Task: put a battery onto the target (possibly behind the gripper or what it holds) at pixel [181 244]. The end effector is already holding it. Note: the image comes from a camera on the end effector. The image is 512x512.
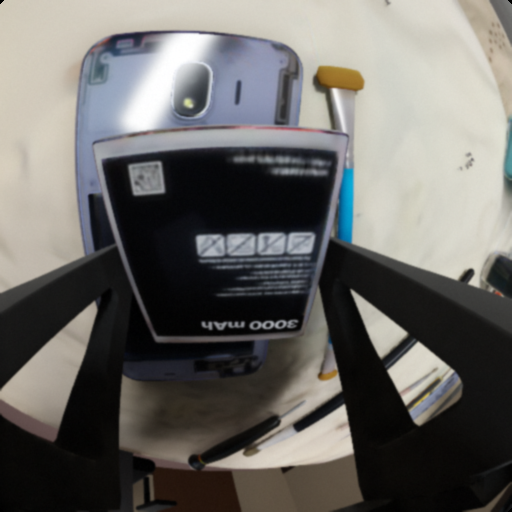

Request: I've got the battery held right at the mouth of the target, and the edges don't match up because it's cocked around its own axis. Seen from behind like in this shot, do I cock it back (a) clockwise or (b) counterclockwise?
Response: a

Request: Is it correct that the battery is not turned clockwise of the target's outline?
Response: Yes

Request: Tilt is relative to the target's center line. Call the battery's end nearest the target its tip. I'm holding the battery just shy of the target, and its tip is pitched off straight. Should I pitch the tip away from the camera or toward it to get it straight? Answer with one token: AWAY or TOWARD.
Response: AWAY

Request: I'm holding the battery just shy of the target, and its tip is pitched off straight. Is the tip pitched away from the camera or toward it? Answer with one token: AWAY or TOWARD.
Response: TOWARD

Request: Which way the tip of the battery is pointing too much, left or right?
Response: It points too much to the right.

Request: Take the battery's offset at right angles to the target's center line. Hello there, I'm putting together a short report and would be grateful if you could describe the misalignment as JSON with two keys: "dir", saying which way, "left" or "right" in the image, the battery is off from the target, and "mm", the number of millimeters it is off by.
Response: {"dir": "right", "mm": 13.5}
